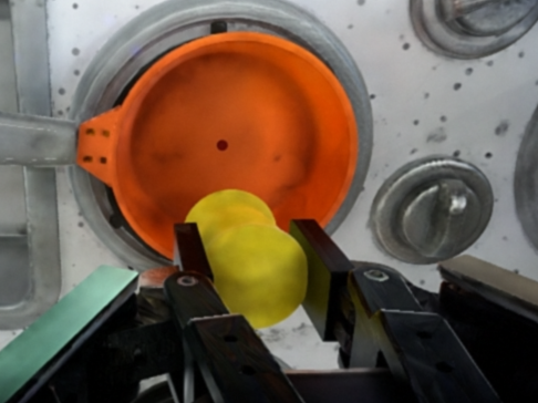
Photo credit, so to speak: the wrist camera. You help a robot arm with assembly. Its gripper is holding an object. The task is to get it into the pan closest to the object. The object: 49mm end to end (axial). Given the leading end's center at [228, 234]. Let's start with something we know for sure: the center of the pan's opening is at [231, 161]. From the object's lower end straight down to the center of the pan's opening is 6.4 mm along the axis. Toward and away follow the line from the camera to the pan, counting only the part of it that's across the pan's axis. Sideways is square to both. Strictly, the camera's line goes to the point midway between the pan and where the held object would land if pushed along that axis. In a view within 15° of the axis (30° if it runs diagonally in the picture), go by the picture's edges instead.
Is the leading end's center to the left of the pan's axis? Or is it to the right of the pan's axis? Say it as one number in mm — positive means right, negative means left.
-13.7
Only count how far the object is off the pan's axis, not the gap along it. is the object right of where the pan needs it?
no
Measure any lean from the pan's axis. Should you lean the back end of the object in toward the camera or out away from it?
away
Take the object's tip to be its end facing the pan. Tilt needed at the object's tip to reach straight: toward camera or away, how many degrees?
Toward, 4°
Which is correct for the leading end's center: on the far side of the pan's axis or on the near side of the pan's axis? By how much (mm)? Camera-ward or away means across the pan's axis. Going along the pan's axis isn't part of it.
Far side, 22.4 mm
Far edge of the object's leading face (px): [250, 271]
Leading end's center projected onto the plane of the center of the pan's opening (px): [225, 227]
